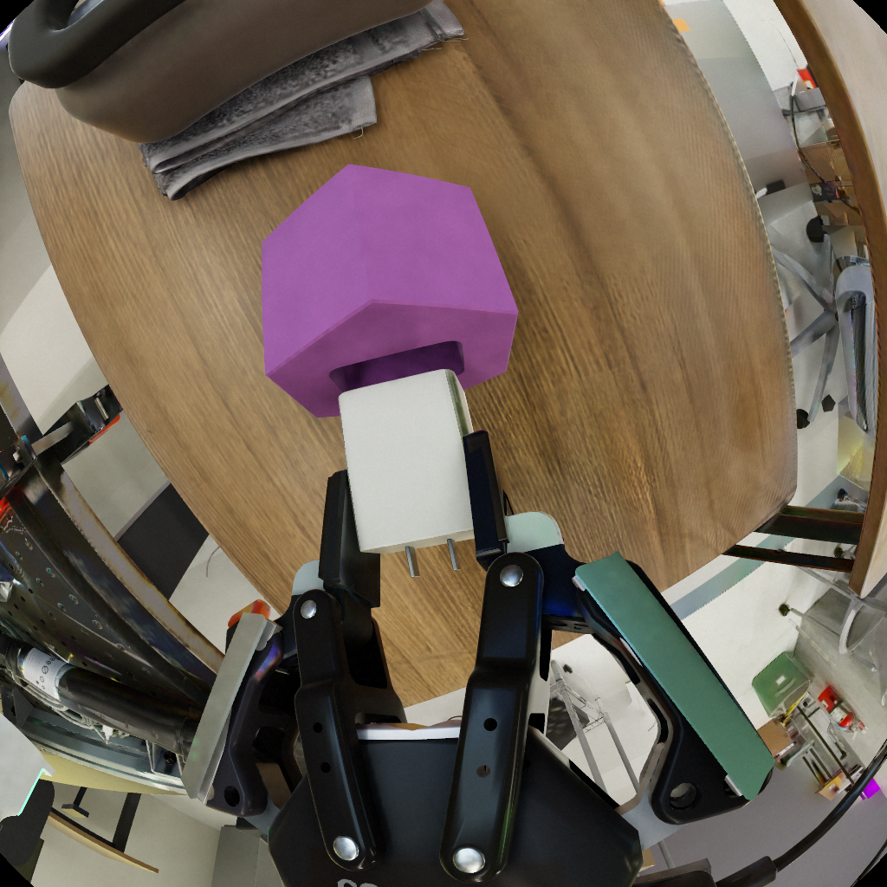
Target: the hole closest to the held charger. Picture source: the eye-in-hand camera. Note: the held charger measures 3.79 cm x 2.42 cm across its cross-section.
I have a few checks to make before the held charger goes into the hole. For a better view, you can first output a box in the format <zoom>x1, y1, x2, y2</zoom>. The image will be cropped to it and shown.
<zoom>310, 240, 670, 600</zoom>
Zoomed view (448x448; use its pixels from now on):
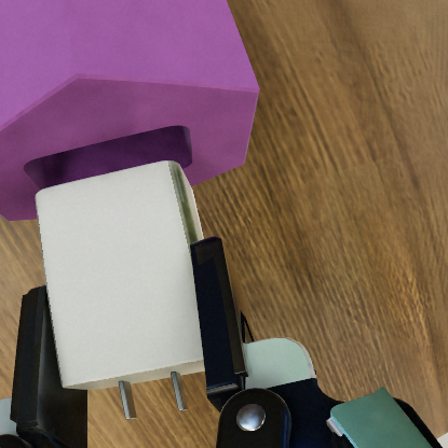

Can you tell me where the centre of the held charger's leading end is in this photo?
[116, 191]

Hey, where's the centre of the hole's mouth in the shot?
[112, 164]

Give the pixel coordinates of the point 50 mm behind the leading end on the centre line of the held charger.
[149, 384]

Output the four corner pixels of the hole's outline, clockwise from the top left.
[18, 163], [190, 120], [192, 166], [50, 201]

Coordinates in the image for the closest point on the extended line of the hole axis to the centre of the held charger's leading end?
[118, 190]

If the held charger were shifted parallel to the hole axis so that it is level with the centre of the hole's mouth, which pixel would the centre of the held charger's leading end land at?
[110, 165]

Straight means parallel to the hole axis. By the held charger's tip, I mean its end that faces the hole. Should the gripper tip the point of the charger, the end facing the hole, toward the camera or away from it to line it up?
Toward the camera

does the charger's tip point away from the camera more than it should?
yes

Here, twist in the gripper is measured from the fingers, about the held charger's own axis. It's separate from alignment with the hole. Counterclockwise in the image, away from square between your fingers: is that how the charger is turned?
No

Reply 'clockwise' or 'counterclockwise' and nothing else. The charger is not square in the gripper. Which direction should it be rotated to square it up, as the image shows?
counterclockwise

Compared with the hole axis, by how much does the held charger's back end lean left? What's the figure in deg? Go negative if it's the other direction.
+2

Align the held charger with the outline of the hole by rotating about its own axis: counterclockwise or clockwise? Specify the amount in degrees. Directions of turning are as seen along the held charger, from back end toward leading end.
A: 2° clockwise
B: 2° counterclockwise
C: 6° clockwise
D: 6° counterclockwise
C

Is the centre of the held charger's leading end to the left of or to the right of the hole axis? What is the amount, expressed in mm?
Left, 1 mm

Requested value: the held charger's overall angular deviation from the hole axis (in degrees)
6°
